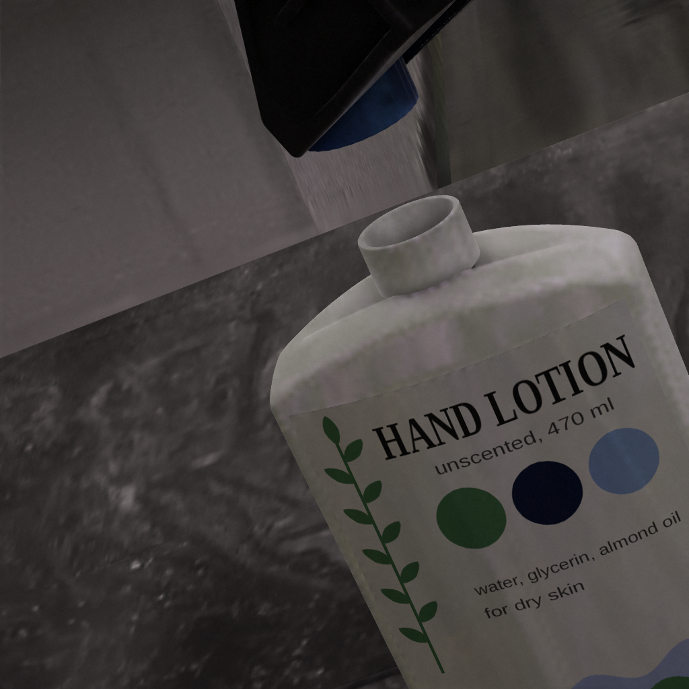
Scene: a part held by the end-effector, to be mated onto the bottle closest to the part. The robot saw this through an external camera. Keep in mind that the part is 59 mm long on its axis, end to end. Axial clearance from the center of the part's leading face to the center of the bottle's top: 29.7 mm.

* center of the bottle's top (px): (407, 221)

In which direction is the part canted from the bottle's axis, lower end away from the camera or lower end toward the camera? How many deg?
0 degrees
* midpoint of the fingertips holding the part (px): (316, 107)
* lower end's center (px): (360, 121)

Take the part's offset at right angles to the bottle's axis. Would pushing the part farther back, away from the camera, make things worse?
No

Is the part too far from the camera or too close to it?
Too close to the camera, by 6.6 mm.
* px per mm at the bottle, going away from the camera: 1.4
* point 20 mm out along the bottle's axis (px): (376, 148)
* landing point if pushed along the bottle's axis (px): (408, 231)
